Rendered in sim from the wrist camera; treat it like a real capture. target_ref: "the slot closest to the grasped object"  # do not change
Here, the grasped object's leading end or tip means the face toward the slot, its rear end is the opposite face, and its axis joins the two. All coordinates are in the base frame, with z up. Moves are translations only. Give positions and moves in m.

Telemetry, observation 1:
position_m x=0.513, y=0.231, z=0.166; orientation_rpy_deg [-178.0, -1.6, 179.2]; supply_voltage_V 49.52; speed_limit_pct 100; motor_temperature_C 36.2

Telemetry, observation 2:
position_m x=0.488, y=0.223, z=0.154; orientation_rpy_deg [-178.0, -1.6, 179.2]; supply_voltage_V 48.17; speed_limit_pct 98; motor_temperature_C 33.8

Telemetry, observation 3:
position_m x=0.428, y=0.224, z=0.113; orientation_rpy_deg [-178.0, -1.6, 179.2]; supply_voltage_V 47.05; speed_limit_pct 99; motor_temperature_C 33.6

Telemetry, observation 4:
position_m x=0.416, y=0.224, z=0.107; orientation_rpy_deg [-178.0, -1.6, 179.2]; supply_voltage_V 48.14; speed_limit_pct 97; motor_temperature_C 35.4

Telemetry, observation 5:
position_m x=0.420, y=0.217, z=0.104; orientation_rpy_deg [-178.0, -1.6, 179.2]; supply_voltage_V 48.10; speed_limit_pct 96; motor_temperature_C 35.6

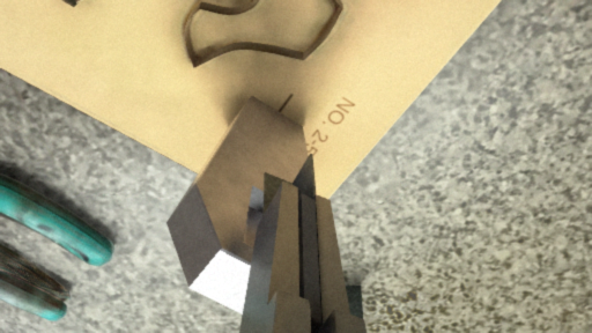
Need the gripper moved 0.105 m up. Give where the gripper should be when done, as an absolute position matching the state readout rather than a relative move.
x=0.420, y=0.217, z=0.209
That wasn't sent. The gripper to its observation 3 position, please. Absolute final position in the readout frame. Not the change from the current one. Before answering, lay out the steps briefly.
Now at x=0.420, y=0.217, z=0.104
Move by x=0.008, y=0.007, z=0.009
x: 0.420 + 0.008 = 0.428
y: 0.217 + 0.007 = 0.224
z: 0.104 + 0.009 = 0.113
=> x=0.428, y=0.224, z=0.113
